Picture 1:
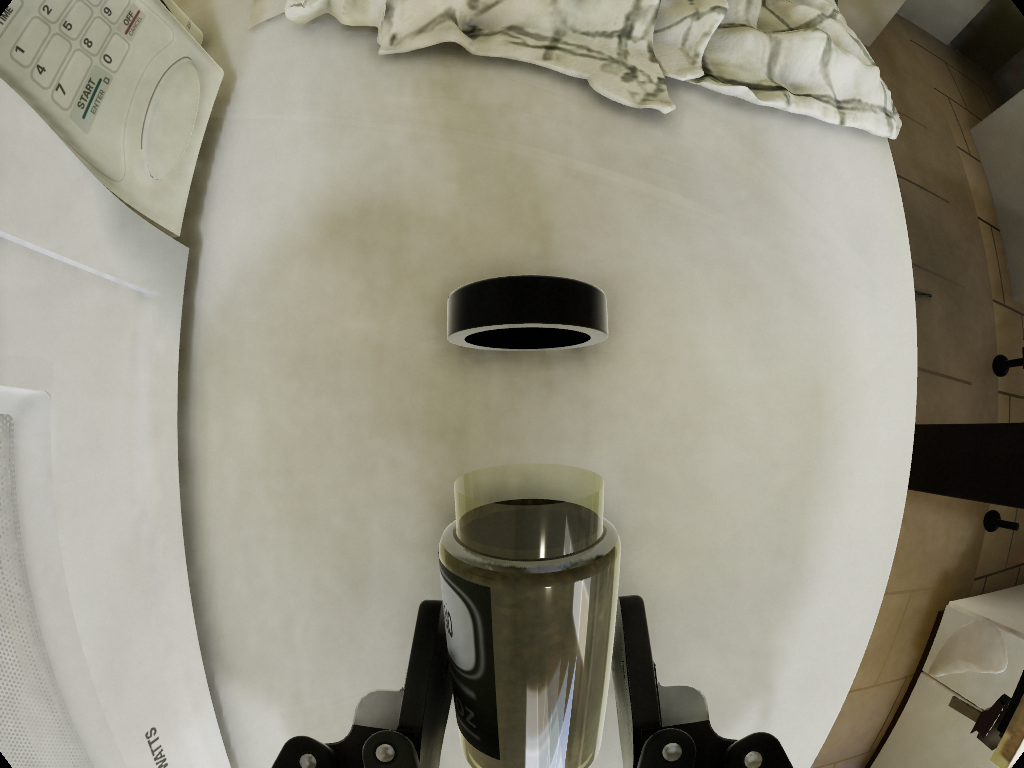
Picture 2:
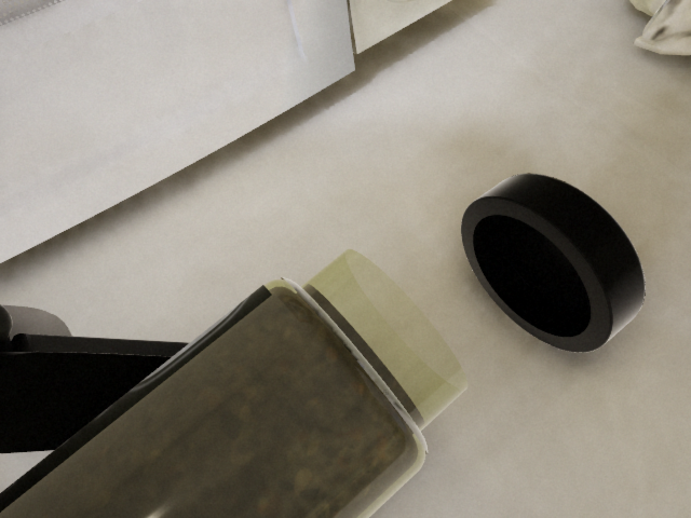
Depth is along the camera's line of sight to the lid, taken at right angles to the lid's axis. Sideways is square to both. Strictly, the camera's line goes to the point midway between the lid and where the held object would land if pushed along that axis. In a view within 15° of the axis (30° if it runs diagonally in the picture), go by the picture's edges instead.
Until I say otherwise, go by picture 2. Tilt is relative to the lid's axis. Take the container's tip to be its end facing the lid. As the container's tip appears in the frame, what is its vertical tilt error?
Tip tilted up
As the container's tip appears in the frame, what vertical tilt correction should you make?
Tip tilted down
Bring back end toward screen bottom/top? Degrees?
Toward screen top, 4°
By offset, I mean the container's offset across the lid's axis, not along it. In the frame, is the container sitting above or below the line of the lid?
Above
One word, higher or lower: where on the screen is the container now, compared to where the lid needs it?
higher
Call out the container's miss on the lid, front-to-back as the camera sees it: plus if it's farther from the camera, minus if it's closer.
-17 mm
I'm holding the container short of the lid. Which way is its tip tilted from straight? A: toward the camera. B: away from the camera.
A
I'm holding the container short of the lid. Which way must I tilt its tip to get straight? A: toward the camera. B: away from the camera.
B
